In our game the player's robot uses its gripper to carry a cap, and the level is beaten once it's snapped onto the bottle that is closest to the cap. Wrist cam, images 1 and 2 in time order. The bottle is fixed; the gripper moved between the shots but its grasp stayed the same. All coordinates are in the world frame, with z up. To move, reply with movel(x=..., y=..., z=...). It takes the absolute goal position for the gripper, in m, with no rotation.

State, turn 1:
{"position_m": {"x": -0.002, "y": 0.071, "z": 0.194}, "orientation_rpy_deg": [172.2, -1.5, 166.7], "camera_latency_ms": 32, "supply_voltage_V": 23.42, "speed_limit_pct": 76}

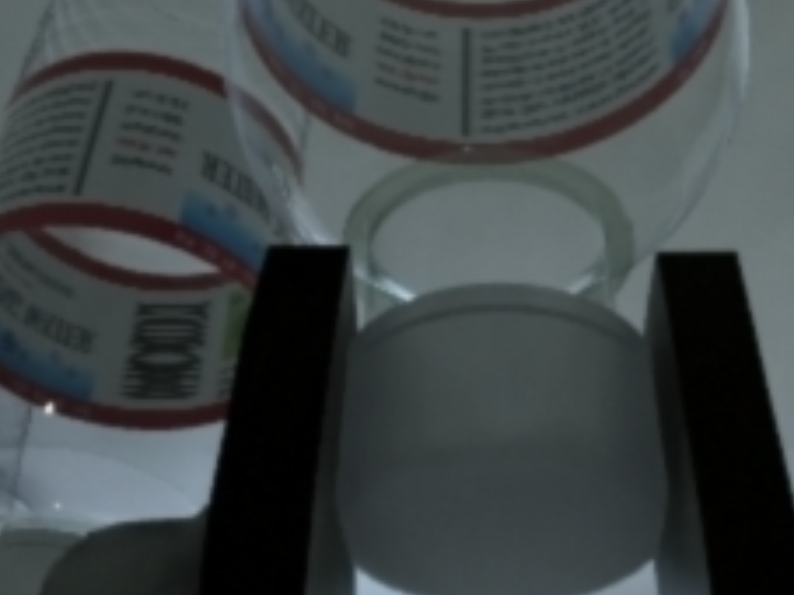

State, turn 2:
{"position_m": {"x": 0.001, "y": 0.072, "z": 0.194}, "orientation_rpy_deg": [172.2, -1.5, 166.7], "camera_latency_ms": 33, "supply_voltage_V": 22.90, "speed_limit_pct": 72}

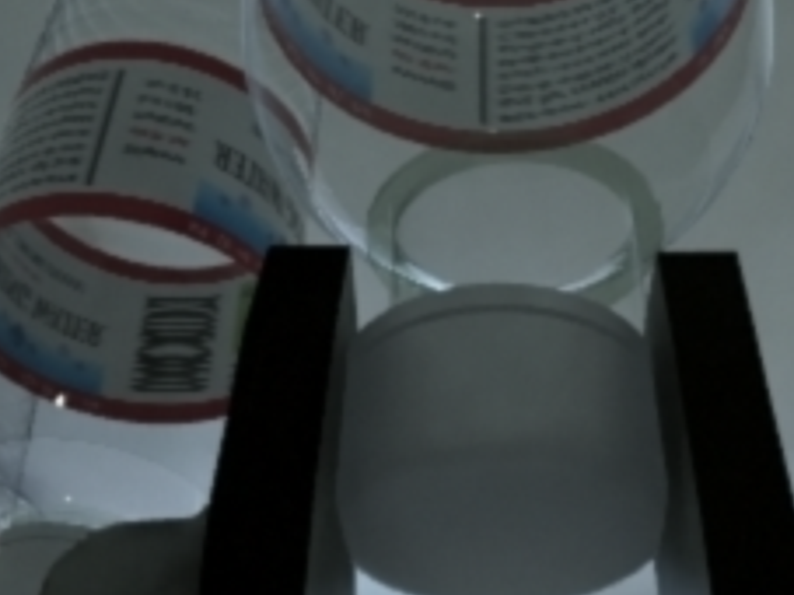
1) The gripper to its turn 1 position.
movel(x=-0.002, y=0.071, z=0.194)
